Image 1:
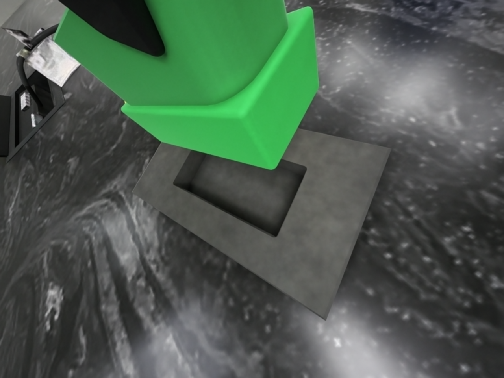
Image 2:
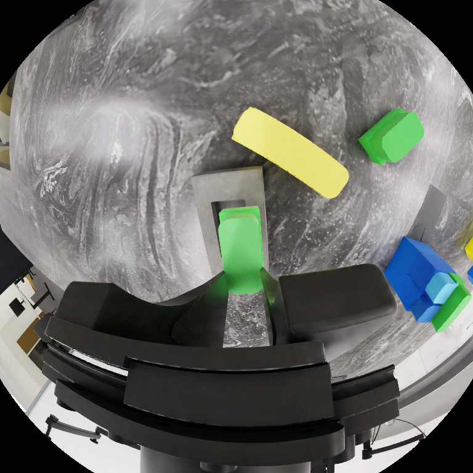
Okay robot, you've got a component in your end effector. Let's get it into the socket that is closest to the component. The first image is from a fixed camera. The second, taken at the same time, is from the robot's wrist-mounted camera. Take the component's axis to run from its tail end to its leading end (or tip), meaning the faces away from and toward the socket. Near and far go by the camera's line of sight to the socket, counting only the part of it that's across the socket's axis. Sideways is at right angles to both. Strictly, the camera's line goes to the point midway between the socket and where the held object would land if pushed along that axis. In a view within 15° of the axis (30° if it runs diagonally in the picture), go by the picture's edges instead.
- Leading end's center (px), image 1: [222, 119]
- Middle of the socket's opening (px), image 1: [231, 176]
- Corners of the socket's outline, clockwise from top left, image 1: [200, 133], [308, 167], [275, 239], [172, 184]
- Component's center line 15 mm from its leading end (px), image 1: [196, 82]
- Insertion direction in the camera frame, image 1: [0.31, 0.28, 0.91]
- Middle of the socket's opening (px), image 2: [231, 231]
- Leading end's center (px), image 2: [243, 242]
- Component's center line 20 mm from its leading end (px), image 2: [242, 249]
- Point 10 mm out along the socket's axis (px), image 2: [230, 235]
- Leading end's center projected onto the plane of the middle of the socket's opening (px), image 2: [246, 230]
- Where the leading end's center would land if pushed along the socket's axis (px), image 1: [244, 150]

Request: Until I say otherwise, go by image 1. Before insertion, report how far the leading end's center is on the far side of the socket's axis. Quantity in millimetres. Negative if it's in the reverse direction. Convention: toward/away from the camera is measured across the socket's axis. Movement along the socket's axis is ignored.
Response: 6.2

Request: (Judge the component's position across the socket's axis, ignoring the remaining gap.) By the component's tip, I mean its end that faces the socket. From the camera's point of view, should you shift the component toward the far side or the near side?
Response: The near side

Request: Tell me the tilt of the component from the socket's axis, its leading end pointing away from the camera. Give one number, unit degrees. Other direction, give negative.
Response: -12

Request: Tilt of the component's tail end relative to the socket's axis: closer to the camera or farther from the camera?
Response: Farther

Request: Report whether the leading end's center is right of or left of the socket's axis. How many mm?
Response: 14.1 mm right

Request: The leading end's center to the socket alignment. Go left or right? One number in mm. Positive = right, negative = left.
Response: -14.1

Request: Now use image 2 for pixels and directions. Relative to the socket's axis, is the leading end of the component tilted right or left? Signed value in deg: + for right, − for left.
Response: -1

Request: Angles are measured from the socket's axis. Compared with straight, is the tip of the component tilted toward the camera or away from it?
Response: The tip is tilted 12° away from the camera.

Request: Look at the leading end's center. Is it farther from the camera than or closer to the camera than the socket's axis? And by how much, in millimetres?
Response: 6.3 mm closer

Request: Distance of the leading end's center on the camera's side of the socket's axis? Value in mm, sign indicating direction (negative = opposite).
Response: 6.3
